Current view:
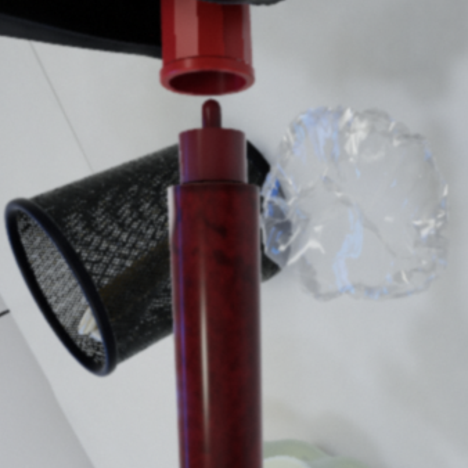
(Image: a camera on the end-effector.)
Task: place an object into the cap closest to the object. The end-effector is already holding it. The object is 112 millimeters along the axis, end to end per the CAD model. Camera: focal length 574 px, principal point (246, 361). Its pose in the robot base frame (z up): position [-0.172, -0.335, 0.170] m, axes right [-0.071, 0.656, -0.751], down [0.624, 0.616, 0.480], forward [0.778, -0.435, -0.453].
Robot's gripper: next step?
It's lined up and straight, so guide it straight in.
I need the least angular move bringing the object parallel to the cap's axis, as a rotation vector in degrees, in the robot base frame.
[0, 1, 0]
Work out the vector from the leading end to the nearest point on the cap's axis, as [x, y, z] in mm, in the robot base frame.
[0.0, -0.2, 0.4]
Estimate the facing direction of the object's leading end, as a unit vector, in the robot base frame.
[-0.75, -0.55, -0.38]
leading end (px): (211, 99)
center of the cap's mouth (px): (207, 83)
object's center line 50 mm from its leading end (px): (220, 414)
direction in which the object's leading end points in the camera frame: [-0.02, -0.99, -0.17]
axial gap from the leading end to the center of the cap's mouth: 2.3 mm
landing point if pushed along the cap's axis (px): (210, 83)
